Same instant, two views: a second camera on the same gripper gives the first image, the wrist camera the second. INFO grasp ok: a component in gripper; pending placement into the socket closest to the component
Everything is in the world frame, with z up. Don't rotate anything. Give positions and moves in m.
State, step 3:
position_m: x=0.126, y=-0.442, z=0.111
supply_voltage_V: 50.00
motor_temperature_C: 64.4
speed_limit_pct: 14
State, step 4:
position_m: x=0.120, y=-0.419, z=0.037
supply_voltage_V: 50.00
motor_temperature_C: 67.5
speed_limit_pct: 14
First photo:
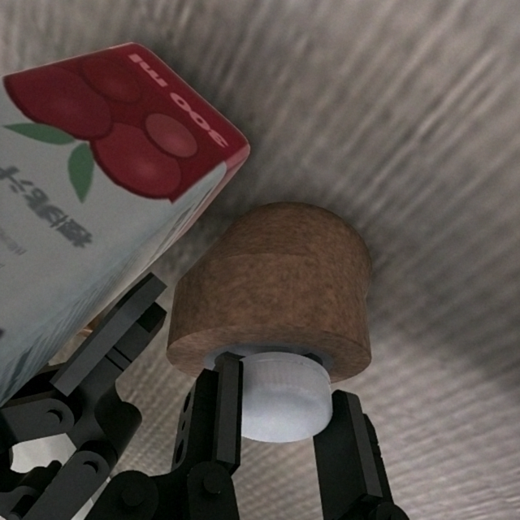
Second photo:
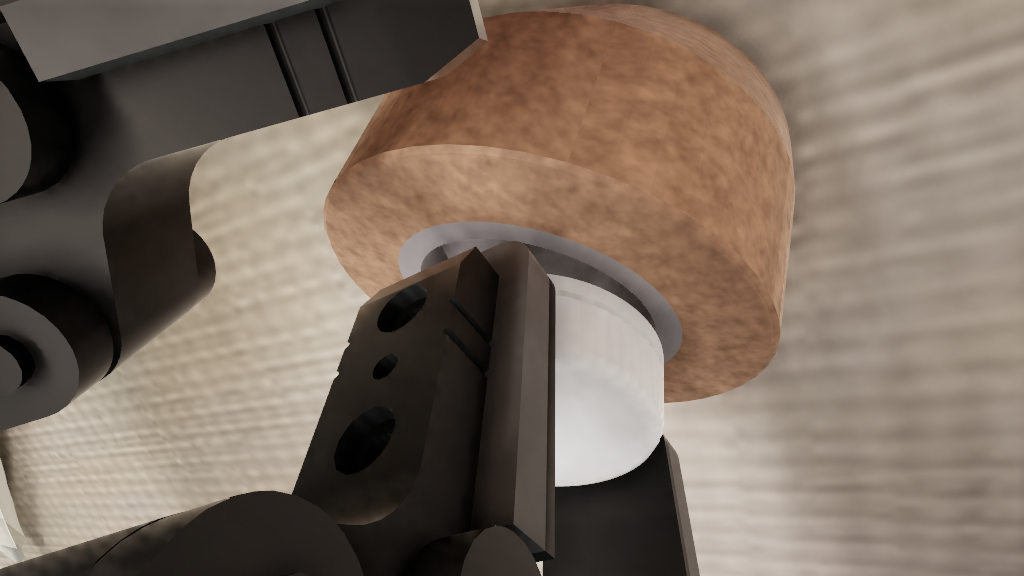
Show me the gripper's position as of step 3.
x=0.126, y=-0.442, z=0.111
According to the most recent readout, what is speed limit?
14%
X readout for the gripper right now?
0.120 m
